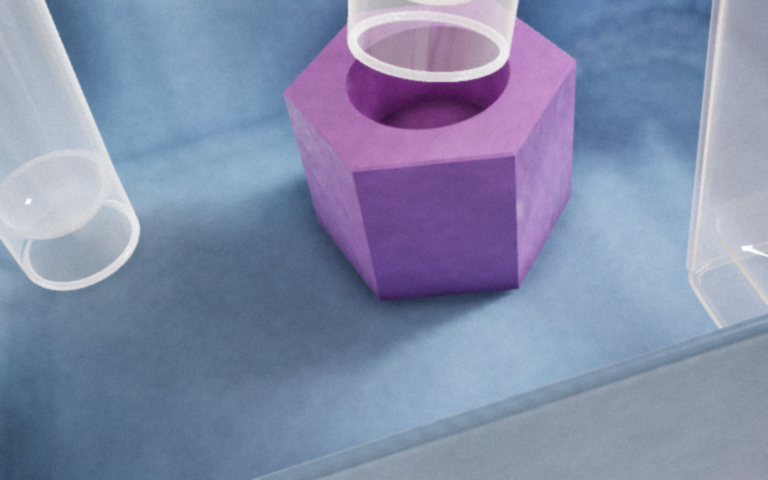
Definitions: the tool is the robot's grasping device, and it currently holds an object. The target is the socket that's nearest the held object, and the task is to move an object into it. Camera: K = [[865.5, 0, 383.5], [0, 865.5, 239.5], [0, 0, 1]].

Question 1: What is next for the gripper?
Tilt the object's back end 11° left and 12° closer to the camera, pivoting on its leading end. Move the object 0.8 mm left. Then push it straight in.

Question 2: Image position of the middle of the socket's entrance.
[427, 74]

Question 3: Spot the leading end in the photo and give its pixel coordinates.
[428, 49]

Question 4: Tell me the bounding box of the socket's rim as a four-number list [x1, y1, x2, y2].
[345, 26, 510, 129]

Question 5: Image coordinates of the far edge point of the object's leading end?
[421, 18]

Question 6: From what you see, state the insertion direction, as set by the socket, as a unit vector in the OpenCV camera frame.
[0.13, 0.66, 0.74]

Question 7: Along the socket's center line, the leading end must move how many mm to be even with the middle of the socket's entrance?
6.8 mm
